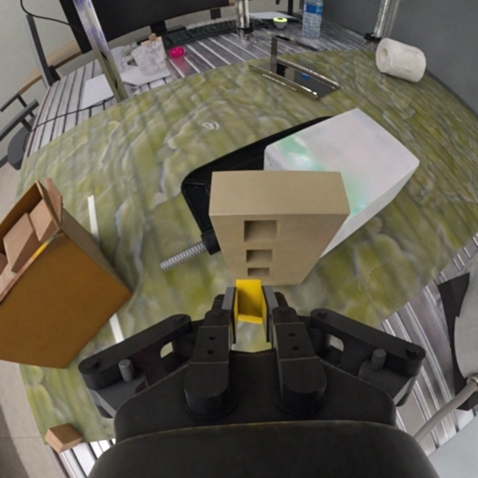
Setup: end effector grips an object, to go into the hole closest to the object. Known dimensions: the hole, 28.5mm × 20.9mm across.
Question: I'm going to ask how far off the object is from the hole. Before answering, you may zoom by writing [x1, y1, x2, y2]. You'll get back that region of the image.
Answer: [190, 240, 320, 370]
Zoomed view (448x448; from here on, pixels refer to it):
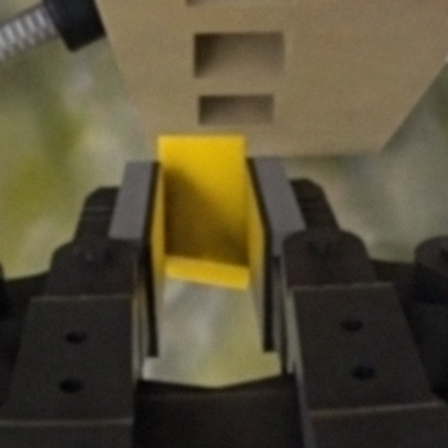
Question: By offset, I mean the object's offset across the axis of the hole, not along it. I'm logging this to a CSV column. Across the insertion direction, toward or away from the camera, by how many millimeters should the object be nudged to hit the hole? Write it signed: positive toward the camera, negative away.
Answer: 4.2
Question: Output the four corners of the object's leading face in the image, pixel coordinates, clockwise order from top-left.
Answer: x=158, y=134, x=245, y=134, x=241, y=171, x=165, y=172
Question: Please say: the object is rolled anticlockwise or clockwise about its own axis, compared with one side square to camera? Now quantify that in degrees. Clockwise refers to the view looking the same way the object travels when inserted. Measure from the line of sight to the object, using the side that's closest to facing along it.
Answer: 1.0° anticlockwise
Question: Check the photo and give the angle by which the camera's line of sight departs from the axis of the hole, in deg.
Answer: 70.2
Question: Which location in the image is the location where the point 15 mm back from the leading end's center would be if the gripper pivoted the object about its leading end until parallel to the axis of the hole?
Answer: x=202, y=225
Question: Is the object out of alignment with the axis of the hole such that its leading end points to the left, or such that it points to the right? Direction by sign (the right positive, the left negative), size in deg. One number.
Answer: -0.1
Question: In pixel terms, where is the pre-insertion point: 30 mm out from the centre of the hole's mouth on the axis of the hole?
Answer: x=243, y=196
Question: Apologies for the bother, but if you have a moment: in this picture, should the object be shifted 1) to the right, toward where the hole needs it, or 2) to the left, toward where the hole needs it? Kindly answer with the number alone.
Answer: 1
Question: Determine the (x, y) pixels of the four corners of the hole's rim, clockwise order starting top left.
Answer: x=188, y=32, x=295, y=31, x=285, y=77, x=193, y=78
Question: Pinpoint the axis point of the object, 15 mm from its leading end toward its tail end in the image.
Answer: x=202, y=224
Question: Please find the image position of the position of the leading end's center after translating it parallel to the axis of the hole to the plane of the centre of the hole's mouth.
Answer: x=202, y=63
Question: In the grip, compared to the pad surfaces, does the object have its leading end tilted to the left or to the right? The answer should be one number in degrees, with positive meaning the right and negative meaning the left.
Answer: 2.2
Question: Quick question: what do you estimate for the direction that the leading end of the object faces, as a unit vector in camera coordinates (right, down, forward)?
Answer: [0.02, -0.87, 0.49]
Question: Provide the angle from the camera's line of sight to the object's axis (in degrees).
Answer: 71.4
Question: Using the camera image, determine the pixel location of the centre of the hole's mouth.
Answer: x=240, y=56
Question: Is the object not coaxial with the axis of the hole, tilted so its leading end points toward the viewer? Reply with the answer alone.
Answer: no
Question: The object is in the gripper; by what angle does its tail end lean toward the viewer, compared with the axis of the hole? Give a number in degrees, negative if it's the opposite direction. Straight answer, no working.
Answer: 5.5
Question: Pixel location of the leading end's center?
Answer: x=202, y=154
